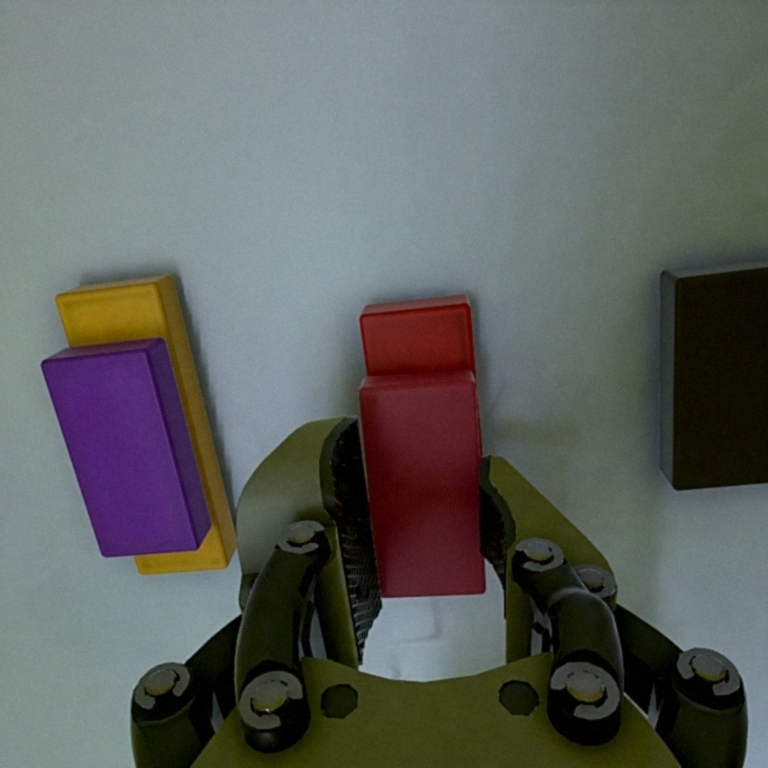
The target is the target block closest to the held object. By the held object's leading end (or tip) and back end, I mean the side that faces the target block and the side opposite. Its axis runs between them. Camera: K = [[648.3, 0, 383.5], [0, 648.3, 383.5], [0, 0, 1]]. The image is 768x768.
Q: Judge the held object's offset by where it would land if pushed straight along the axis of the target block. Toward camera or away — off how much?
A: 16.7 mm away from the camera.

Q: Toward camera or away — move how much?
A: 16.7 mm toward the camera.

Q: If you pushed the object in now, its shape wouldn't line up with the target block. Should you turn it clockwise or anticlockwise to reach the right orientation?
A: Turn it anticlockwise.

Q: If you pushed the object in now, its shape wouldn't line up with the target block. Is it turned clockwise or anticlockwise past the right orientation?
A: It's turned clockwise past it.

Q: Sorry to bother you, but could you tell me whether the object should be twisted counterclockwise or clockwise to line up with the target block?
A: Counterclockwise

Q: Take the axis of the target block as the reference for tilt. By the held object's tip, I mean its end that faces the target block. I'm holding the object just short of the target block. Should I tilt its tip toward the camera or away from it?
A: Toward the camera.
